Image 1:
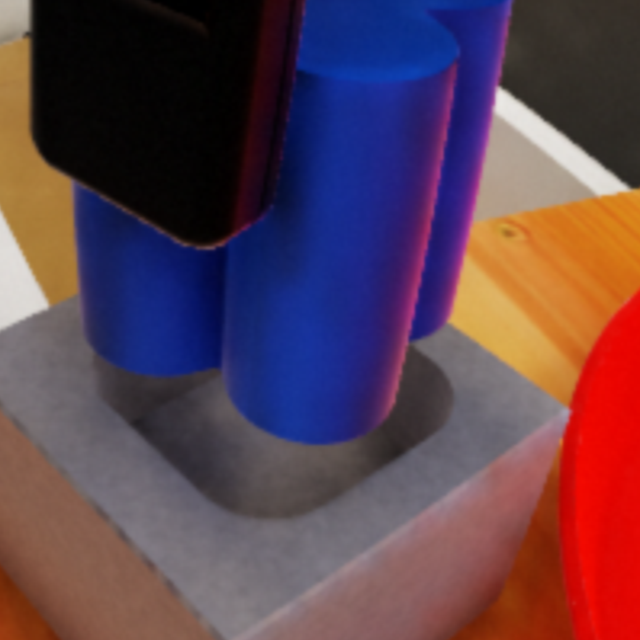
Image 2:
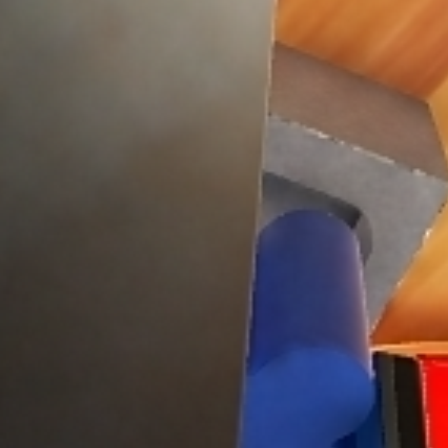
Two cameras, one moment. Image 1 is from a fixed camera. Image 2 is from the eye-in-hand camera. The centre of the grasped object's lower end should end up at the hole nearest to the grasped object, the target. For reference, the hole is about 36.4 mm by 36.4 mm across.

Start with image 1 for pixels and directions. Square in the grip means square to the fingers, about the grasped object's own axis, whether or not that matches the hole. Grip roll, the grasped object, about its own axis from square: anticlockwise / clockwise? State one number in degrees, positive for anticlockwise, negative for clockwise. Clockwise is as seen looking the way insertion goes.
8
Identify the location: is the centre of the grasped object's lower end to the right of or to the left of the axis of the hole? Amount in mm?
0.7 mm left
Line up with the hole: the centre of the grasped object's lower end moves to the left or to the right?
right
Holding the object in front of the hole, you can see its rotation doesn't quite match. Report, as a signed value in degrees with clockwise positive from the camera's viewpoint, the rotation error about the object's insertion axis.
-21 degrees
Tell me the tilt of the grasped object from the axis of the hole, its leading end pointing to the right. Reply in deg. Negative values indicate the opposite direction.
-1
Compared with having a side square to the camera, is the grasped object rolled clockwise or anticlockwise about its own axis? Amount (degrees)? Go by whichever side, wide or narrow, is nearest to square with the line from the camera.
24° clockwise
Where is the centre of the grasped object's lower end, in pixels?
(272,306)
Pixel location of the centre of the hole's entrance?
(273,378)
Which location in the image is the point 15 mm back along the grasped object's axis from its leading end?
(282,193)
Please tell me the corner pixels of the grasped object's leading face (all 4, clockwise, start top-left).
(47,338), (211,186), (473,280), (351,473)
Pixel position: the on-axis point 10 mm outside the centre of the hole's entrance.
(278,312)
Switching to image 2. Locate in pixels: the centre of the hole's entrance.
(257,263)
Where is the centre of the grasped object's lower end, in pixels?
(252,294)
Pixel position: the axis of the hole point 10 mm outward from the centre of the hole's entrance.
(256,293)
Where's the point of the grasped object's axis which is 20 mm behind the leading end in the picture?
(249,364)
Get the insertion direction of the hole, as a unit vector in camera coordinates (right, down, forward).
[0.02, -0.47, 0.88]
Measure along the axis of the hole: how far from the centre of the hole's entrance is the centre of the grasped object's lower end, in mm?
11.1 mm
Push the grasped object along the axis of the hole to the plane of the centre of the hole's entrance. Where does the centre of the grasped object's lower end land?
(253,261)
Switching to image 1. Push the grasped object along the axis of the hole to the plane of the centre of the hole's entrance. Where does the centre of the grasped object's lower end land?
(266,380)
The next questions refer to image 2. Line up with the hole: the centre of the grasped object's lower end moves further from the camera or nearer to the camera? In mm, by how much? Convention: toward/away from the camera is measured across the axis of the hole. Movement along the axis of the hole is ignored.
0.5 mm further
